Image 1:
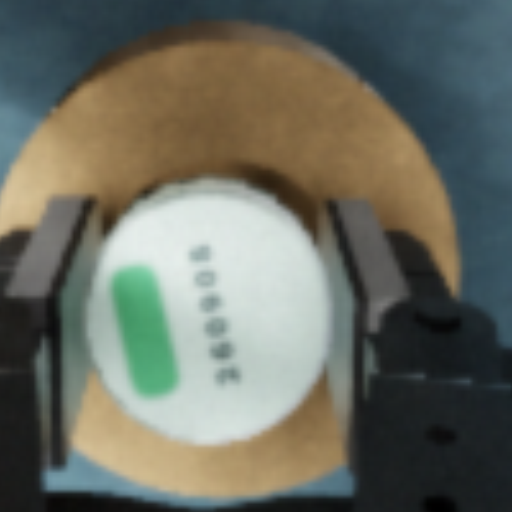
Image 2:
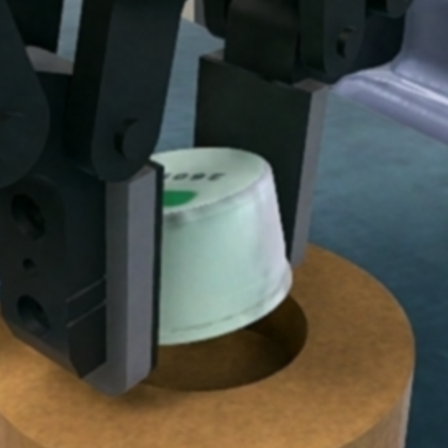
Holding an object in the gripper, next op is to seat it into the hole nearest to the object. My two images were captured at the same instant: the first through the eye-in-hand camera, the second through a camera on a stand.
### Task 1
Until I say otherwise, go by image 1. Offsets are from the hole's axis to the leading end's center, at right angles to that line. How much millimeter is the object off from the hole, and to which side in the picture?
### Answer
2.2 mm to the left

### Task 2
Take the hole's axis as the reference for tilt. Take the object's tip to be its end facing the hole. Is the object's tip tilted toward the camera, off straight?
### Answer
No.

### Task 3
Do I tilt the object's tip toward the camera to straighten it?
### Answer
Yes.
